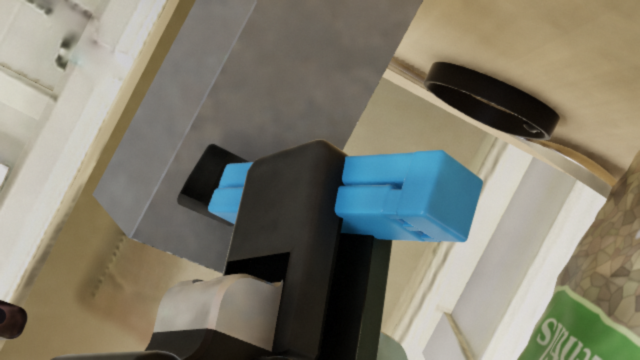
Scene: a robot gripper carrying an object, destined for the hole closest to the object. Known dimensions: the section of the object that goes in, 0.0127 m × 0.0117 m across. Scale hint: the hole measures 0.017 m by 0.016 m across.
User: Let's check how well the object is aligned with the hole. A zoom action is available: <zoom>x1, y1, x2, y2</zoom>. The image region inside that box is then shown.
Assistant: <zoom>90, 40, 410, 360</zoom>
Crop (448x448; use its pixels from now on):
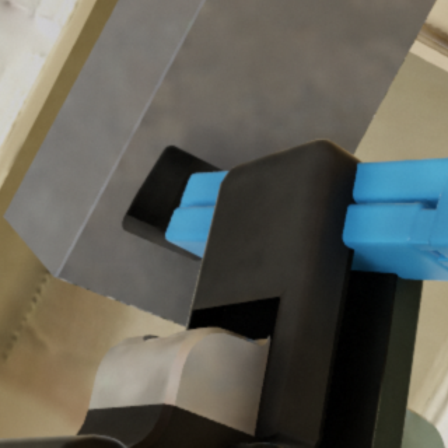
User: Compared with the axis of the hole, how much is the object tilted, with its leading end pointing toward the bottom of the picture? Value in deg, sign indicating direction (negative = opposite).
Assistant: 14
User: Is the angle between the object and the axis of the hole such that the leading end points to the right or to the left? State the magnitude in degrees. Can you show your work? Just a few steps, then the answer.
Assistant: Leading end at (203, 220)
30 mm back along its center line: (332, 224)
If it were straight, that would be at (297, 290)
The difference has a component of 42.4 px to the right
At about 6.73 px/mm, that's 42.4 / 6.73 = 6.3 mm
Its back end leans asin(6.3 / 30) = 12° that way, so its leading end points to the left
Answer: left, 12°
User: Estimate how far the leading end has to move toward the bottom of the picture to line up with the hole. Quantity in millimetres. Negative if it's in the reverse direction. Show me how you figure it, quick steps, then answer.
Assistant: Leading end at (203, 220), hole at (183, 204)
Gap along the axis ≈ 12.9 mm
Pushed straight in, it lands at (171, 196)
Its miss has a component of 9.6 px toward the top of the picture
Scale that way ≈ 5.68 px/mm
Offset = 9.6 / 5.68 = 1.7 mm
Answer: 1.7
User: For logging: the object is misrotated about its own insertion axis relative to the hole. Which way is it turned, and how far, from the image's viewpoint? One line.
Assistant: clockwise 3 degrees
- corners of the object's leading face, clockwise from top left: (185, 169), (244, 203), (220, 269), (158, 238)
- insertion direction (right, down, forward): [-0.51, -0.28, 0.81]
